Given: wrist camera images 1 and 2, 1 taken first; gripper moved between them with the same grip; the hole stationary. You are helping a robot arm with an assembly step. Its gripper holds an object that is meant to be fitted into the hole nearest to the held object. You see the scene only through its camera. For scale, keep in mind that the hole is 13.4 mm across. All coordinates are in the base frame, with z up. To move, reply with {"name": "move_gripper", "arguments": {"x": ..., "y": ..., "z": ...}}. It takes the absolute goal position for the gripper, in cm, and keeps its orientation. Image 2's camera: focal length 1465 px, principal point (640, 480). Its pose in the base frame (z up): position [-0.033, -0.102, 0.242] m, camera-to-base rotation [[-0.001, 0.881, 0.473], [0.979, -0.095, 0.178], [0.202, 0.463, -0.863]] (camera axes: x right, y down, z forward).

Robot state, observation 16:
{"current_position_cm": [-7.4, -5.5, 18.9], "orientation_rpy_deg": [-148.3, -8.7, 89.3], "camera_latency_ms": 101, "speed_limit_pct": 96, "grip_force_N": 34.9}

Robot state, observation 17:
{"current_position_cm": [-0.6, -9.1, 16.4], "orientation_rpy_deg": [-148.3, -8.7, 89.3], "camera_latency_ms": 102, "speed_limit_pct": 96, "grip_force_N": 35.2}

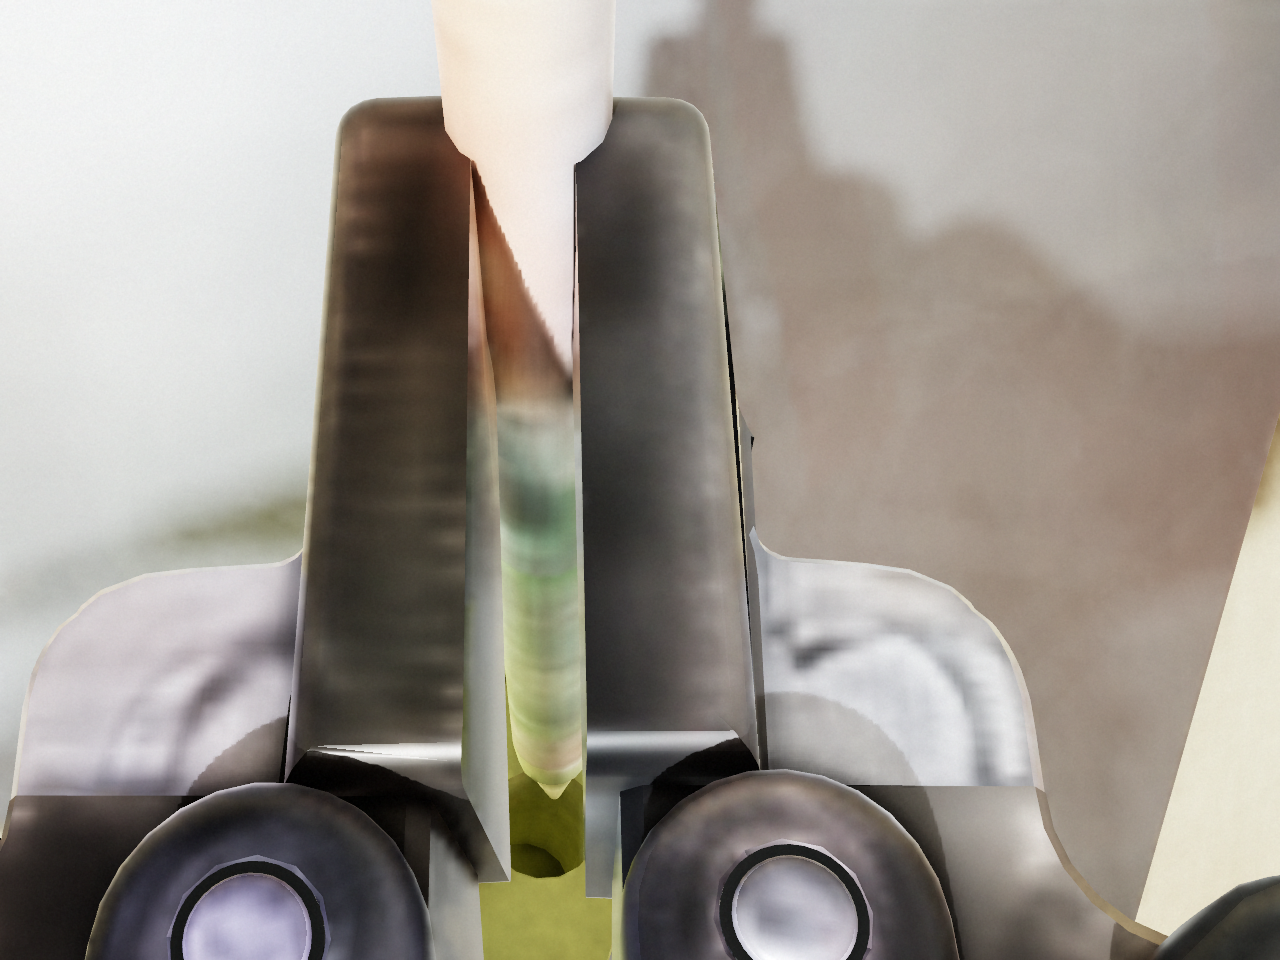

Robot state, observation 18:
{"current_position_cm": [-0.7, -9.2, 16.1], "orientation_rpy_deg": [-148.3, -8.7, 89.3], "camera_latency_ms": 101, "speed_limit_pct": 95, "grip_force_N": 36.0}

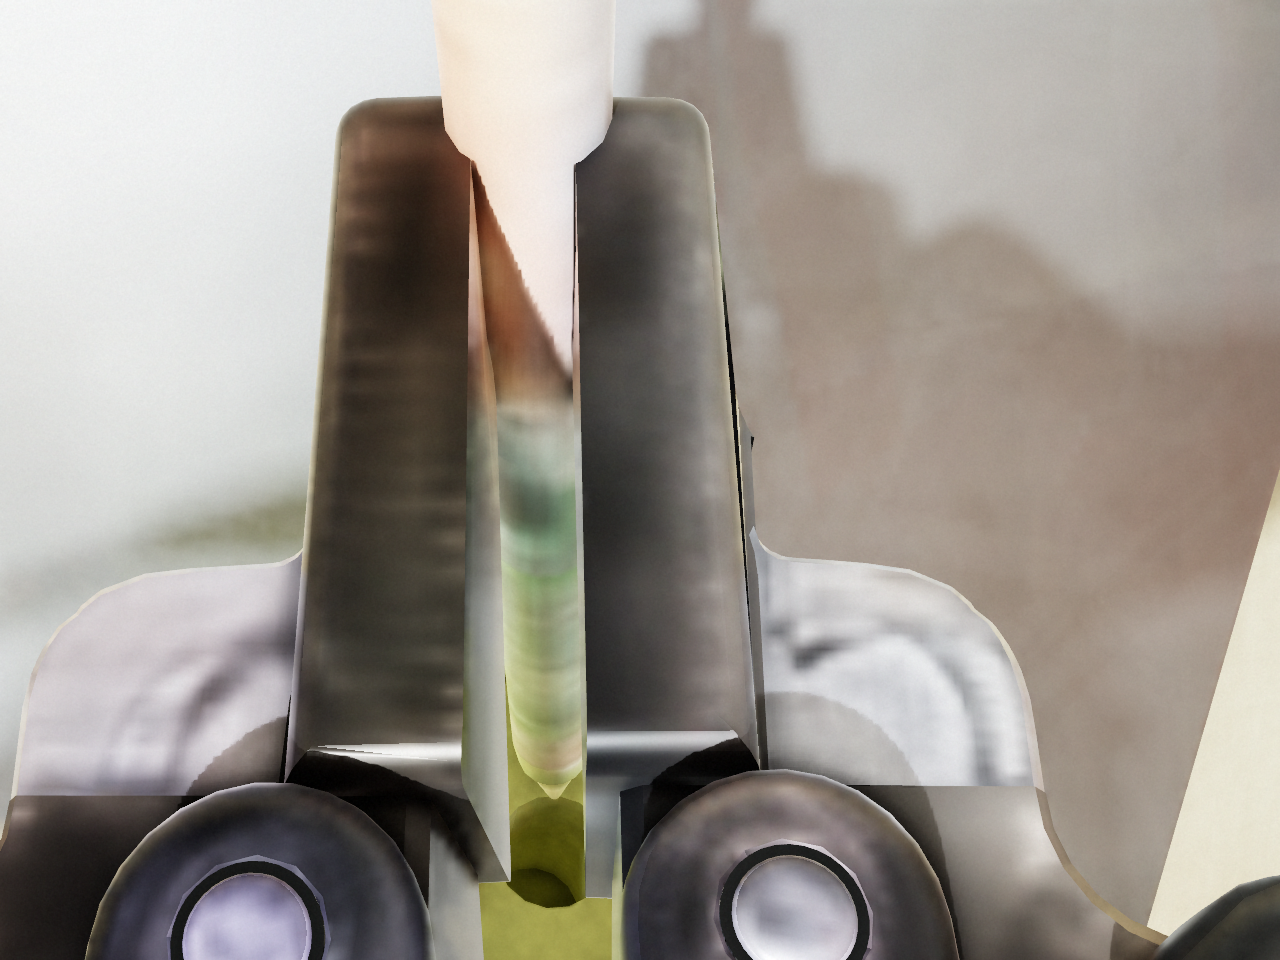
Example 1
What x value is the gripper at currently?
-0.7
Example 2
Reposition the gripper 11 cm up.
{"name": "move_gripper", "arguments": {"x": -0.7, "y": -9.2, "z": 27.1}}
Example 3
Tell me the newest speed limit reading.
95%
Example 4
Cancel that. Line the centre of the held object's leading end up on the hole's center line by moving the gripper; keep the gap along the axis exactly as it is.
{"name": "move_gripper", "arguments": {"x": -0.5, "y": -9.2, "z": 16.5}}
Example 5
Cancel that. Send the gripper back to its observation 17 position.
{"name": "move_gripper", "arguments": {"x": -0.6, "y": -9.1, "z": 16.4}}
